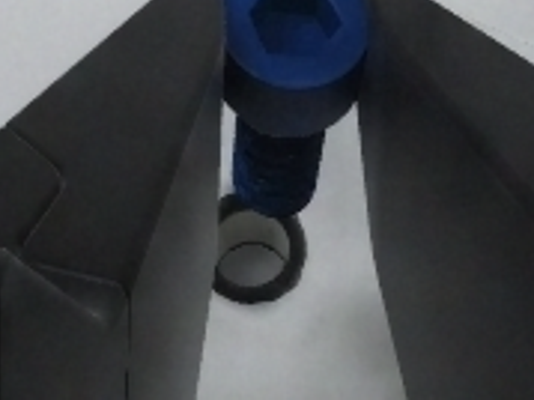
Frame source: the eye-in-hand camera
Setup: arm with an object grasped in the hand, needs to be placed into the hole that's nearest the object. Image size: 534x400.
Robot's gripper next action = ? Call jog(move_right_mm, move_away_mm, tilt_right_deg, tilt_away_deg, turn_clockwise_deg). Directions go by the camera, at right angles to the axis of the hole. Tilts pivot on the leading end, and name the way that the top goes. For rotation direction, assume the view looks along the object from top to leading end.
jog(-2.7, 4.9, -4, 1, 0)

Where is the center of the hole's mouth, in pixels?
(250, 246)

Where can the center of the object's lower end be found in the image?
(273, 179)

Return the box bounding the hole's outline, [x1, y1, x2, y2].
[210, 207, 289, 286]

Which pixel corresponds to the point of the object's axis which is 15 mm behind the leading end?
(284, 99)

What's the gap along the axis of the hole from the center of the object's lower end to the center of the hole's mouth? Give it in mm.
25.5 mm

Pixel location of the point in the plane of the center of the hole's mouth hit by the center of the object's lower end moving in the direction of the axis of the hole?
(276, 290)

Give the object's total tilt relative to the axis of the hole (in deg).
4
